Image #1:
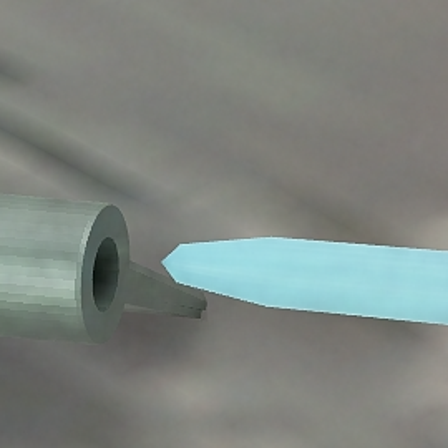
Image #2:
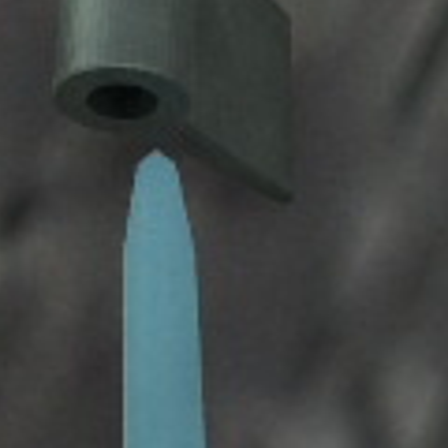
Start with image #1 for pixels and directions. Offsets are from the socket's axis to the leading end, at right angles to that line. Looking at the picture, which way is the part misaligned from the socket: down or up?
Up

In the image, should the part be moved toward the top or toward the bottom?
Bottom

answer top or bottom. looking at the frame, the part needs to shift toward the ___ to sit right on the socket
bottom

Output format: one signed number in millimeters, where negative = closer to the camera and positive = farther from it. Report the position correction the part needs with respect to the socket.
-3.9

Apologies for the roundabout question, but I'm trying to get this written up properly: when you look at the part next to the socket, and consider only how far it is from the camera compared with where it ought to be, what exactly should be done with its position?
Move it closer to the camera

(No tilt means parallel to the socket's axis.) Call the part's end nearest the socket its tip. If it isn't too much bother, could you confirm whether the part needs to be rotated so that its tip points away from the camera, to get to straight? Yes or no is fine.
Yes

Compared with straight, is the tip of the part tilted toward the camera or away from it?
The tip is tilted 5° toward the camera.
